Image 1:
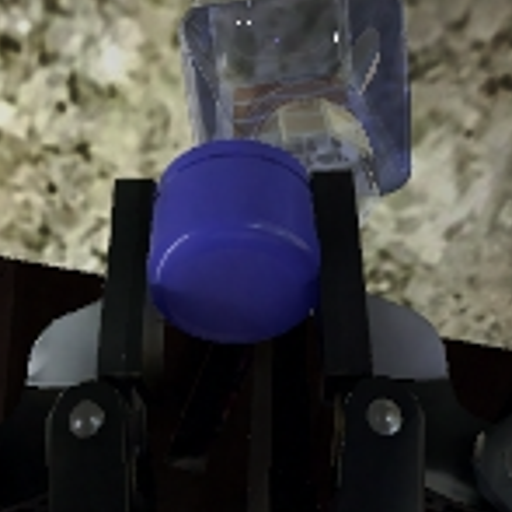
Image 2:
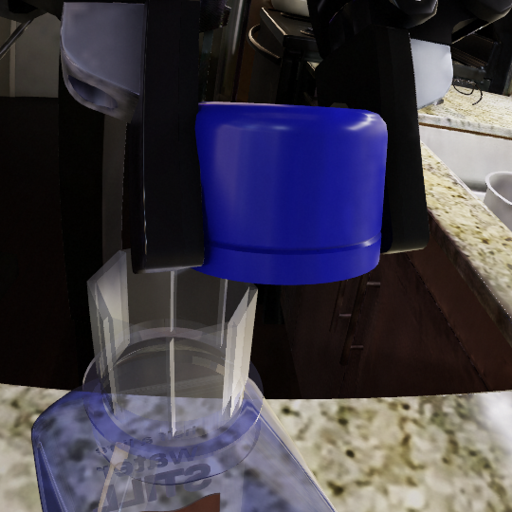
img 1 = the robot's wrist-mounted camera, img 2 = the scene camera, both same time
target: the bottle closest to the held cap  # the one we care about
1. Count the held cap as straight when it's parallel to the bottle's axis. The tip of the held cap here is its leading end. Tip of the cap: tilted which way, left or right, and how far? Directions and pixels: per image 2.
5° to the right

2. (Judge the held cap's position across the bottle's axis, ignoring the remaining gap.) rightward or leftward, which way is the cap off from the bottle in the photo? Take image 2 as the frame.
rightward

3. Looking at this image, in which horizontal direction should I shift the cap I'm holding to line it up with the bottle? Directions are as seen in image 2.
To the left.

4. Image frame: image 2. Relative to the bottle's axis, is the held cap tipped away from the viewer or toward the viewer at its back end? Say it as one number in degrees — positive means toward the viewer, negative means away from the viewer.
-15

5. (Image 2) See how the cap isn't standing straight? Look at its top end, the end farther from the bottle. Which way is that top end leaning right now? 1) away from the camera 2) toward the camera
1

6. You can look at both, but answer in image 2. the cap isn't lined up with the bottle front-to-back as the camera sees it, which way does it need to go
forward, toward the camera

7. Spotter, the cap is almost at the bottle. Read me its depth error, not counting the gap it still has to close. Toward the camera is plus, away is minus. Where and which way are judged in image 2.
-4.9 mm

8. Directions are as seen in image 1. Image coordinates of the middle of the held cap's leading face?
[235, 203]

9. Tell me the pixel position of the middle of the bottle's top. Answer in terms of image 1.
[318, 190]

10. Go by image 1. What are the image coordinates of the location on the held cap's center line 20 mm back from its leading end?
[235, 282]

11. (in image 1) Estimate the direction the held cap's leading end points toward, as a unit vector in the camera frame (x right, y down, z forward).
[0.00, -0.60, 0.80]

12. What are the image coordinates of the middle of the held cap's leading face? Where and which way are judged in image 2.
[277, 251]

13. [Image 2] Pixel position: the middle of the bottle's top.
[172, 285]

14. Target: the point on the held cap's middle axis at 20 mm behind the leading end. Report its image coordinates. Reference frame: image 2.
[284, 121]

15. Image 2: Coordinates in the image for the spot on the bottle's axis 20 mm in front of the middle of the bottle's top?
[177, 160]

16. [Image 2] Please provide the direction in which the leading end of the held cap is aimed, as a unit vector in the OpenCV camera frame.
[-0.07, 0.97, 0.24]

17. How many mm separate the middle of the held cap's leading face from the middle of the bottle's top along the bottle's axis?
4.8 mm

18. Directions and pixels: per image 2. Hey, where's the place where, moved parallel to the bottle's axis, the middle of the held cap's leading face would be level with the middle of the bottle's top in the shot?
[274, 276]

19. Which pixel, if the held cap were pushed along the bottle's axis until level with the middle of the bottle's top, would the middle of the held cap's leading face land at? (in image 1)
[236, 192]
